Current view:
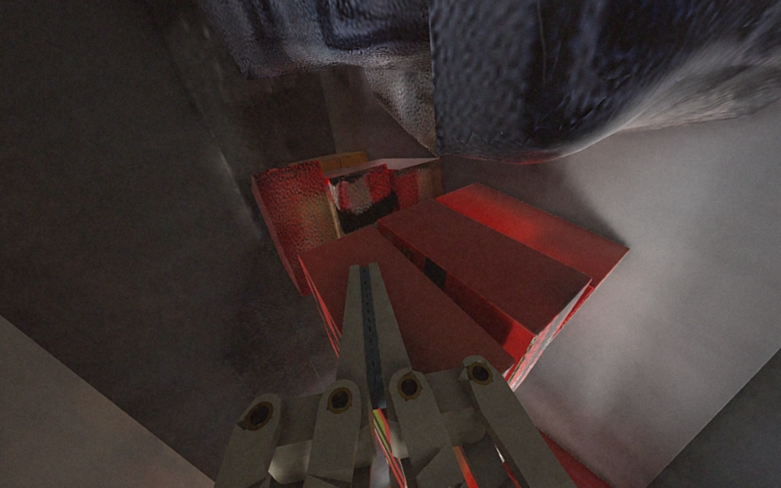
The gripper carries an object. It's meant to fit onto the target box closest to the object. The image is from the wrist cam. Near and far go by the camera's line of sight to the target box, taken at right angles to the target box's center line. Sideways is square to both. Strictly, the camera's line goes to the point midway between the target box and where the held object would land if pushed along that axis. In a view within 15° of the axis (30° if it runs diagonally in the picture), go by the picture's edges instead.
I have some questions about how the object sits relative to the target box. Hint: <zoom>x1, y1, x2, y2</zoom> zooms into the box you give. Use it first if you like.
<zoom>310, 138, 660, 488</zoom>
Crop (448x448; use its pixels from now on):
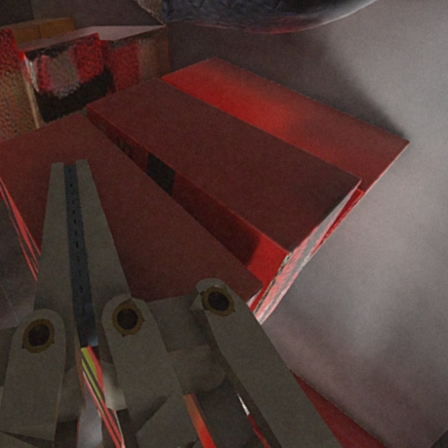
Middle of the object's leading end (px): (140, 243)
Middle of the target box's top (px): (149, 236)
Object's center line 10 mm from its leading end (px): (126, 252)
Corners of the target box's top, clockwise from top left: (85, 103), (292, 254), (217, 375), (94, 228)
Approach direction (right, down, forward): [0.81, -0.37, 0.46]
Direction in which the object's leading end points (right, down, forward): [0.84, -0.37, 0.41]
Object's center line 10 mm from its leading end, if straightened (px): (126, 252)
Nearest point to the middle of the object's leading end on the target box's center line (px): (143, 240)
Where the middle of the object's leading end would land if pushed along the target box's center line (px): (146, 239)
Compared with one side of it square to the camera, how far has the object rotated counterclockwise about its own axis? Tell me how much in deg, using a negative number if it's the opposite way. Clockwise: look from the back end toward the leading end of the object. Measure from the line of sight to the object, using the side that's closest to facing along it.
24
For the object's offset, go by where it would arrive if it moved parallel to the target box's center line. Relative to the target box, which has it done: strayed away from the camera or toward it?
away
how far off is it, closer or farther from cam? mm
farther, 5.9 mm
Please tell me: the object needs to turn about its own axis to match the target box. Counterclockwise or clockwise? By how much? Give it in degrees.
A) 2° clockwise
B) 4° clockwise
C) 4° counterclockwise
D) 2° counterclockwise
D
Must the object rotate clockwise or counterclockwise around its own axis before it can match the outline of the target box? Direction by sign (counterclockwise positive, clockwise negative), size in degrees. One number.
2
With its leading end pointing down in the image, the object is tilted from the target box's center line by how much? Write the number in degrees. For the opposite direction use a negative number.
2
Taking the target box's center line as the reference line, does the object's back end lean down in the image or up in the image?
Up
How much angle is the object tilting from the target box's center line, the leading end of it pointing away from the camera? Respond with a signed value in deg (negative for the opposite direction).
-3
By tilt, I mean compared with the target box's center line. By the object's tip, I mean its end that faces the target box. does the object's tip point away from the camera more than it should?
no
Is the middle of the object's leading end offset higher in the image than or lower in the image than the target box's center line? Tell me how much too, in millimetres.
Lower, 0.3 mm
